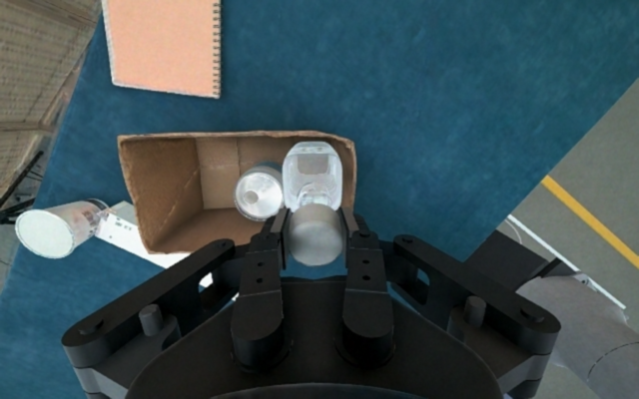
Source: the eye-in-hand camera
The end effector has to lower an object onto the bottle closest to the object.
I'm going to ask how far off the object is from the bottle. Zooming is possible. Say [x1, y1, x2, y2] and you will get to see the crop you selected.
[260, 170, 360, 270]
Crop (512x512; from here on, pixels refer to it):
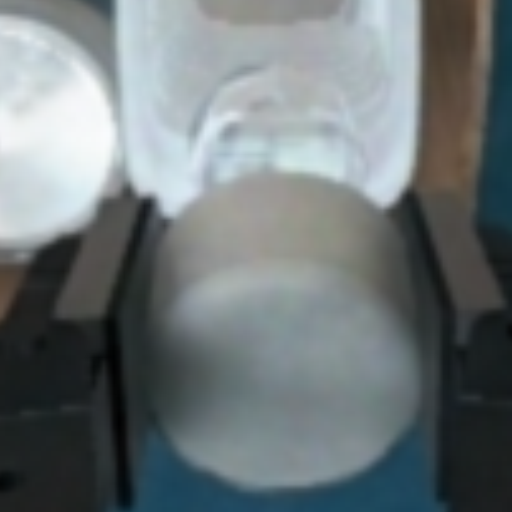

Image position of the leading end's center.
(282, 283)

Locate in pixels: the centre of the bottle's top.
(280, 179)

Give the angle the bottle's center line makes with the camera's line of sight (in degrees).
19 degrees

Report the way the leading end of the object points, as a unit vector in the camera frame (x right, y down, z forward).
[-0.01, -0.46, 0.89]

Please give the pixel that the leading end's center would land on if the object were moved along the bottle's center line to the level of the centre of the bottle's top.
(280, 195)

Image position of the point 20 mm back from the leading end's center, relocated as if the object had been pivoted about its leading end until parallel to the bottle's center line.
(284, 359)

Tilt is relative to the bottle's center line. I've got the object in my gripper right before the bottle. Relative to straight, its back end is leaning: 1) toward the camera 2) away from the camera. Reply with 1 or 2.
2

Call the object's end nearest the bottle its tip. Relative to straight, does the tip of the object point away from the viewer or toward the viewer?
toward
